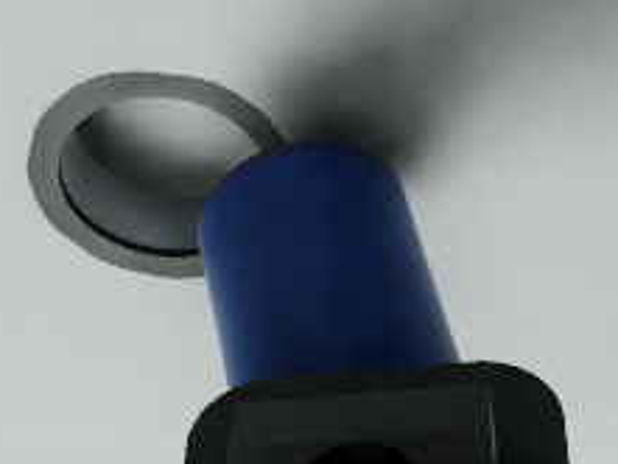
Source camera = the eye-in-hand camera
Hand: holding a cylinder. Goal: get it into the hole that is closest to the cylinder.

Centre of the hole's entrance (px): (164, 180)
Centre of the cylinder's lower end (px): (301, 219)
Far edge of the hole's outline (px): (157, 256)
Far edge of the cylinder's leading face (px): (290, 297)
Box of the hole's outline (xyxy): [58, 96, 269, 257]
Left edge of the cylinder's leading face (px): (197, 221)
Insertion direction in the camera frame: [0.08, -0.70, 0.71]
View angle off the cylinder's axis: 41.7°
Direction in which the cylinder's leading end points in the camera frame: [-0.15, -0.66, 0.73]
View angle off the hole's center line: 42.5°
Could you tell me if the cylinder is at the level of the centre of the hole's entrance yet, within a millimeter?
No
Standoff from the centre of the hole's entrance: 0.57 cm
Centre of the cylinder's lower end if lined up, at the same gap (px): (155, 229)
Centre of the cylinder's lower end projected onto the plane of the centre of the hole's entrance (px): (306, 170)
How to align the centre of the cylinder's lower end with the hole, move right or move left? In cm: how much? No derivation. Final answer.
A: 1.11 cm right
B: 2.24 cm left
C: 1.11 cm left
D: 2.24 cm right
C
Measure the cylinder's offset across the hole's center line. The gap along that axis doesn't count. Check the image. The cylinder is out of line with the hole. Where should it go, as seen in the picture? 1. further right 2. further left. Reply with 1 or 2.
2
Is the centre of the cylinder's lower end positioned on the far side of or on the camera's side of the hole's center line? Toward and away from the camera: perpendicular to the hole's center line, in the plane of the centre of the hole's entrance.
Camera's side
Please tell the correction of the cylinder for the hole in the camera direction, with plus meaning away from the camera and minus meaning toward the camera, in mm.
+3.0 mm
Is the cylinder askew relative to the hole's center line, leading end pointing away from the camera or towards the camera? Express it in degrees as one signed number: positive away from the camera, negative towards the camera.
3.9
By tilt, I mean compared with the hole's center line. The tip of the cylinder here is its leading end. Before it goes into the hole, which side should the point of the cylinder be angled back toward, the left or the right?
It should be angled back toward the right.
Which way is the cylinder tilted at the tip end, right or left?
Left
